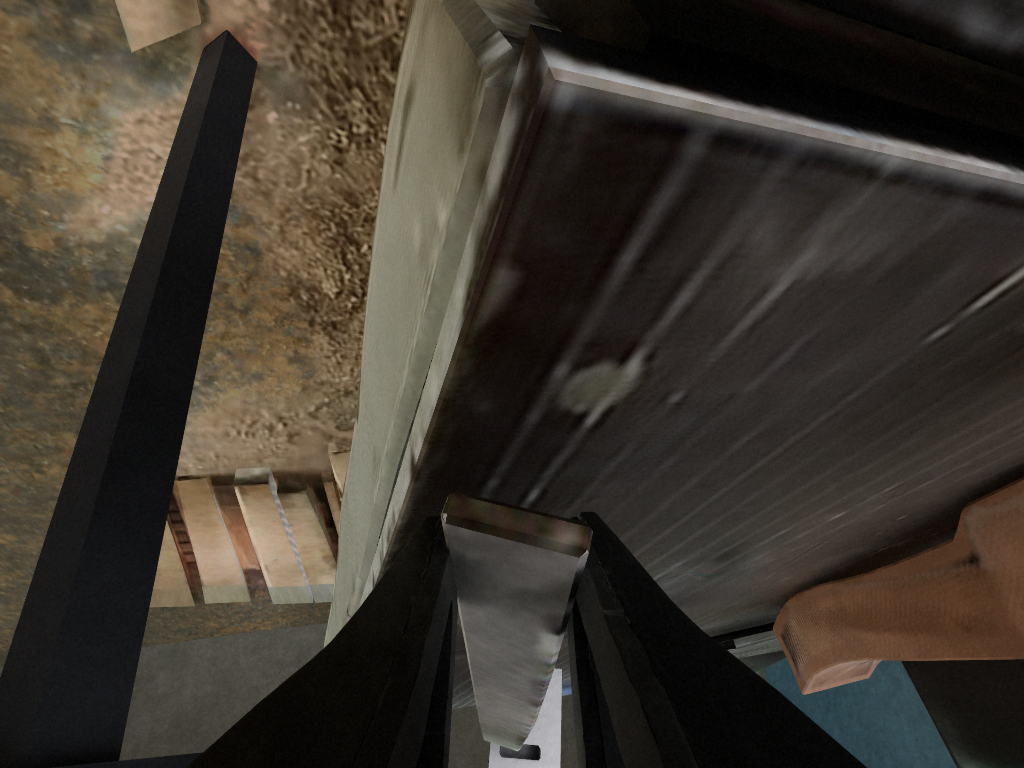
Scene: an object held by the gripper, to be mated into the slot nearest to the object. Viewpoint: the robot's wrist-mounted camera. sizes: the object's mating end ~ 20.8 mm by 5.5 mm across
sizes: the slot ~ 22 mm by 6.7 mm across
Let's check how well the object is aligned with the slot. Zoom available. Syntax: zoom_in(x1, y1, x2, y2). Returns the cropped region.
zoom_in(420, 618, 570, 768)
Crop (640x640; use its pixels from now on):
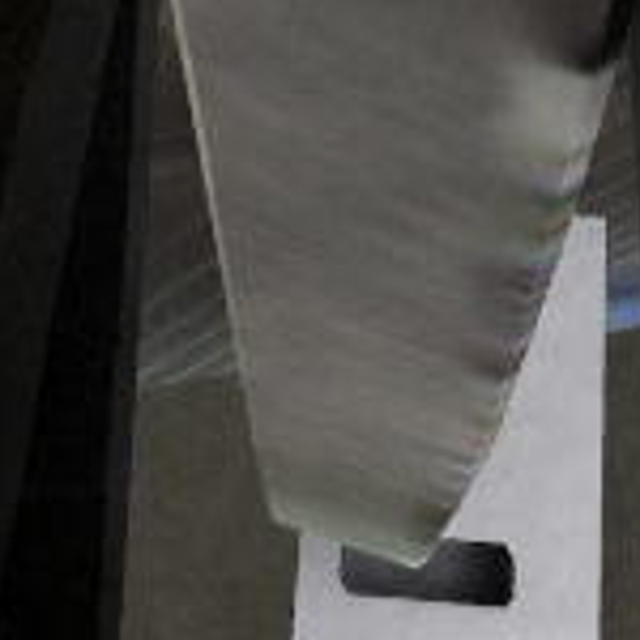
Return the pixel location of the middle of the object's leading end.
(348, 523)
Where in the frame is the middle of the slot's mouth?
(427, 568)
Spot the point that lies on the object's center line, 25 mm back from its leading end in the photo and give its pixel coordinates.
(349, 500)
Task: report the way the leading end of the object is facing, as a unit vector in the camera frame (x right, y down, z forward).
[-0.02, 0.62, 0.78]
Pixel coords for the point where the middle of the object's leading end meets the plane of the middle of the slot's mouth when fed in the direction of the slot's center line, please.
(348, 523)
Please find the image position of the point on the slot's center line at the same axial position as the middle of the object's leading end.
(427, 568)
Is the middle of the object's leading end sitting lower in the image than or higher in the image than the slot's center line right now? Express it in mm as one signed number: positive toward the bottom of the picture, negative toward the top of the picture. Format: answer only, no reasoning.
-4.7
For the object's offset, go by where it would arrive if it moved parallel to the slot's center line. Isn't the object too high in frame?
Yes
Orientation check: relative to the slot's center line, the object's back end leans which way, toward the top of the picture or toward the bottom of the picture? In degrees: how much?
4° up
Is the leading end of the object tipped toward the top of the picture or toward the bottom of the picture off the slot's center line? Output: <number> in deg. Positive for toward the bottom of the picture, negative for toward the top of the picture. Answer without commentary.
4
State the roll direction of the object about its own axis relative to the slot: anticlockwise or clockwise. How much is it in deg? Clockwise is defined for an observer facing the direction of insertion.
11° clockwise
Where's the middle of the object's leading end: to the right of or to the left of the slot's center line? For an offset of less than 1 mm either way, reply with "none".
left
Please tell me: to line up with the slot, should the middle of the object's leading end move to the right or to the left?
right
